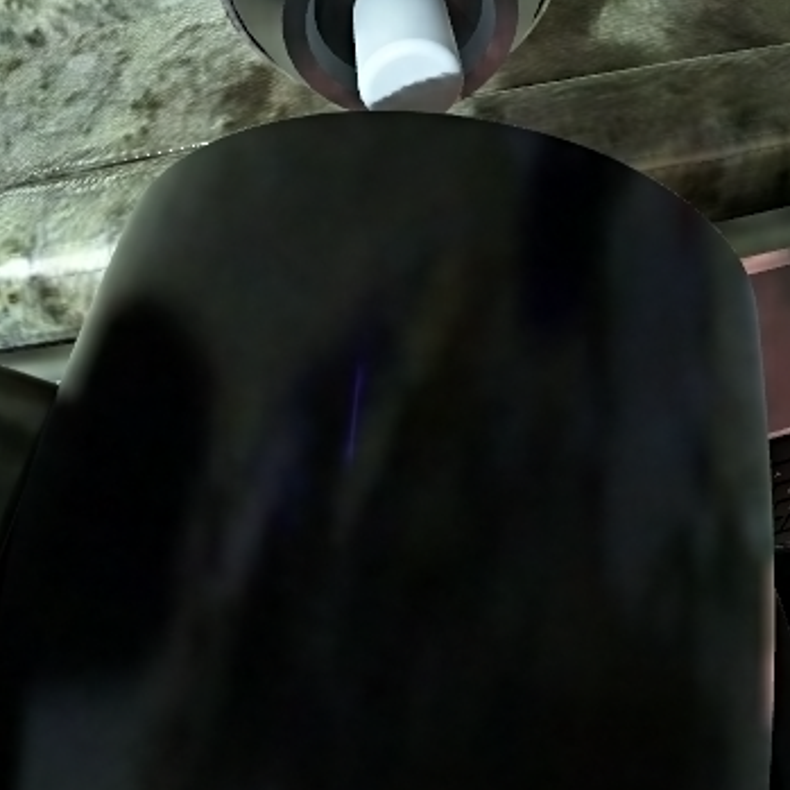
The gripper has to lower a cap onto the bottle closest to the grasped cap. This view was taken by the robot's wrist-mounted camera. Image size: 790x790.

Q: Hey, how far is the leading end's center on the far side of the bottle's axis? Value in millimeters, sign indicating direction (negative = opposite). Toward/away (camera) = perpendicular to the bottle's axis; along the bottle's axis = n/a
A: -0.6
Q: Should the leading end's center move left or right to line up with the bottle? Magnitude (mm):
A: 1.8 mm right
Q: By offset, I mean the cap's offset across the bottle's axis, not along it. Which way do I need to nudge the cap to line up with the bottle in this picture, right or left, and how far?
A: Right, 1.8 mm
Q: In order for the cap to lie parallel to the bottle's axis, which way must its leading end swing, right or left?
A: left
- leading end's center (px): (431, 341)
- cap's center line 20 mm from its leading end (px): (392, 581)
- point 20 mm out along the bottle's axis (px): (433, 216)
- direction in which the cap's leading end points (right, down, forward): [0.16, -0.75, 0.65]
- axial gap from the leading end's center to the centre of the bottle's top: 34.6 mm
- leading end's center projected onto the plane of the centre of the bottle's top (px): (396, 87)
